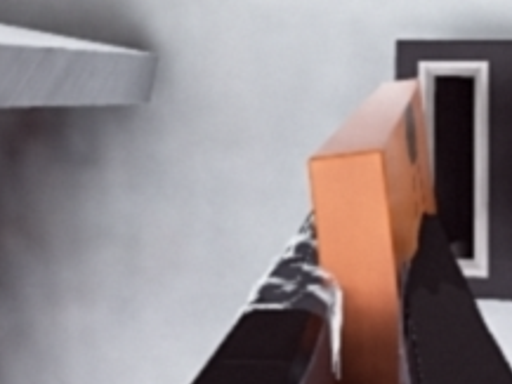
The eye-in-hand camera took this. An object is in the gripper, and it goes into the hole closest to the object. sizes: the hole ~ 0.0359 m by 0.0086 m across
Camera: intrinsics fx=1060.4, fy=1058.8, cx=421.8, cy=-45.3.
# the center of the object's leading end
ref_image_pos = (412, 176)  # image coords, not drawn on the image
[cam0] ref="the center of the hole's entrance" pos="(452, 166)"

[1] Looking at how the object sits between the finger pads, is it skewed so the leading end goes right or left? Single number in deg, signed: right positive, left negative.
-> 0
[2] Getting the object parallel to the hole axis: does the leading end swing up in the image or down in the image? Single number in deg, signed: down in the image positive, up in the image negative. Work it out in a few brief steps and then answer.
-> Leading end at (412, 176)
50 mm back along its center line: (395, 239)
If it were straight, that would be at (323, 206)
The difference has a component of 31.7 px down in the image
At about 7.89 px/mm, that's 31.7 / 7.89 = 4.0 mm
Its rear end leans asin(4.0 / 50) = 5° that way, so its leading end points up in the image
Answer: 5
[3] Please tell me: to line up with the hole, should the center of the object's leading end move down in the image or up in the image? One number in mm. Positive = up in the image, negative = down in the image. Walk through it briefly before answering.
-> Leading end at (412, 176), hole at (452, 166)
Gap along the axis ≈ 23.1 mm
Pushed straight in, it lands at (439, 167)
Its miss has a component of 1.2 px down in the image
Scale that way ≈ 5.16 px/mm
Offset = 1.2 / 5.16 = 0.2 mm
Answer: 0.2
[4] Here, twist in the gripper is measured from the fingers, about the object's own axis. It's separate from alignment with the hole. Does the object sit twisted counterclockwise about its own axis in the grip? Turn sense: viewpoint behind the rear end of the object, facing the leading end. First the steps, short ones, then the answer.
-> Across its leading end, its midline runs from (392, 179) to (431, 174)
Square in the fingers, that would run from (392, 176) to (431, 177)
So it's rolled about 8° counterclockwise
Answer: Yes
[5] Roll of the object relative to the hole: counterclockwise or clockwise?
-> Counterclockwise
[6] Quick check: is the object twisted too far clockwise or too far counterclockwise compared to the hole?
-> counterclockwise
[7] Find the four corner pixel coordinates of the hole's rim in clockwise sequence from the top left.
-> (427, 69), (479, 70), (477, 266), (424, 264)
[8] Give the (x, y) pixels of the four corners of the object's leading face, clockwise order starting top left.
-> (380, 83), (420, 78), (443, 271), (403, 276)
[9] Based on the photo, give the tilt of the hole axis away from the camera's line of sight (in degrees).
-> 12 degrees
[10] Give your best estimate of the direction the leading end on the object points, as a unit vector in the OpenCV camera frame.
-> [0.03, 0.05, 1.00]
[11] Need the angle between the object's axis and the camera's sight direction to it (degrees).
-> 9 degrees
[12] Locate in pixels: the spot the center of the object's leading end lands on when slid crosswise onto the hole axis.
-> (426, 175)
